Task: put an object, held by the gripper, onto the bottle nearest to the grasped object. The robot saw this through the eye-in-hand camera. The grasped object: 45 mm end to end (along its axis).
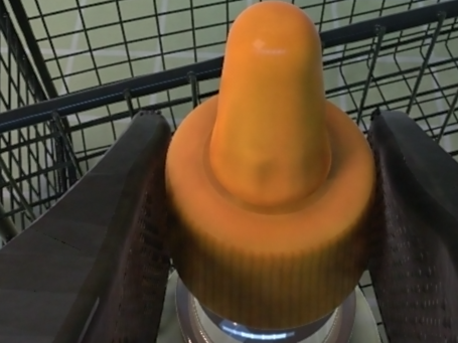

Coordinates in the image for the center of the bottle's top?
[265, 285]
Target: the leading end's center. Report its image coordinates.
[267, 231]
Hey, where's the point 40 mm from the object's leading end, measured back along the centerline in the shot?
[273, 42]
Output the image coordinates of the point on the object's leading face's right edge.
[368, 239]
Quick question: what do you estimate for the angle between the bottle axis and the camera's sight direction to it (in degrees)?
16°
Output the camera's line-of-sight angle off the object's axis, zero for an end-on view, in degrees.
33°
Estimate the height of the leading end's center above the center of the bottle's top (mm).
18.6 mm
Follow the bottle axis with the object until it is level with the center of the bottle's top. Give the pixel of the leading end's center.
[265, 269]
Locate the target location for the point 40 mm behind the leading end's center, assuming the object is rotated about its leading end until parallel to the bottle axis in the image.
[274, 103]
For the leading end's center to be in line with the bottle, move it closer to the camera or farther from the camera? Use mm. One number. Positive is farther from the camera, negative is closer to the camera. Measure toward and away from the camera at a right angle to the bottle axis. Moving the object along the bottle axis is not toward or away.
-2.7
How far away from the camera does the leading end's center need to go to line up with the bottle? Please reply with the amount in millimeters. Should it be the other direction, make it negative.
-2.7
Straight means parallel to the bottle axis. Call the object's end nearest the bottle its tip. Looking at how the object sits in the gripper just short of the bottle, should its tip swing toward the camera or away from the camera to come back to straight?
Its tip should swing 13° away from the camera.
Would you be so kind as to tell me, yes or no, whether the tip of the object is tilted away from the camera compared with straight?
No
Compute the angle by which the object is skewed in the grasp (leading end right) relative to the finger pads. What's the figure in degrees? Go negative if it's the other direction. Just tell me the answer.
0
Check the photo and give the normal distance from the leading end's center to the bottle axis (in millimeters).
2.7 mm
